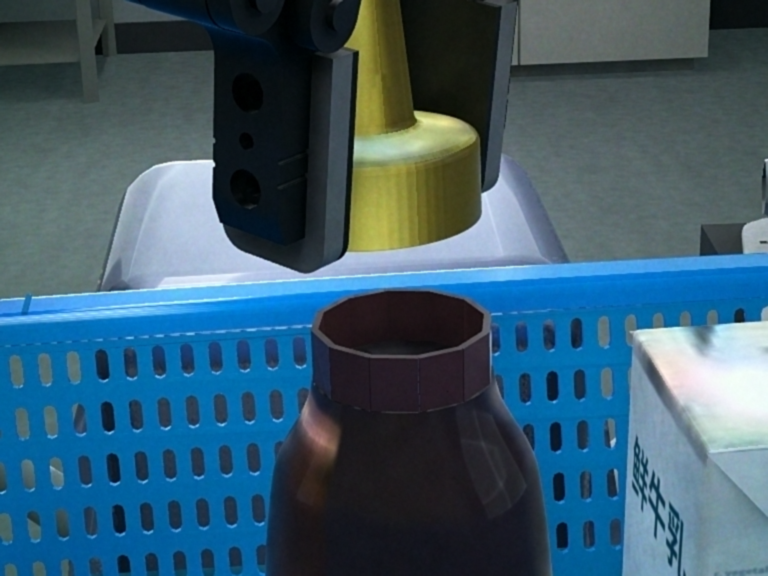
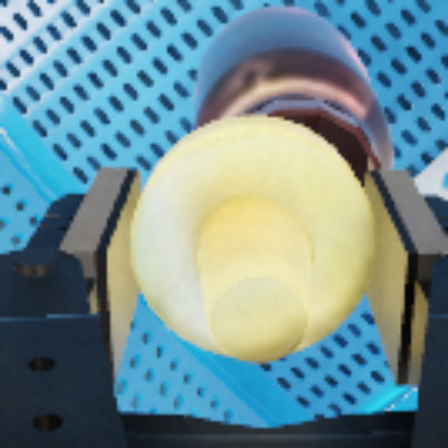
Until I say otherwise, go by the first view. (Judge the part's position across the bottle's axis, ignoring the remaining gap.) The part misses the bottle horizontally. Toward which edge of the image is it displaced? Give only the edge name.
left
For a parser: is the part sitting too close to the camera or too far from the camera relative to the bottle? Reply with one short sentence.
It is too close to the camera.
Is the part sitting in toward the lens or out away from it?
in
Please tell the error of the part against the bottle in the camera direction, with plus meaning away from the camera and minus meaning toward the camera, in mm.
-8.0 mm
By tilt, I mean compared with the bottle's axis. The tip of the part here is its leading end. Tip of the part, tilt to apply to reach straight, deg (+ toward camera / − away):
-2°
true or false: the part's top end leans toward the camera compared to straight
false
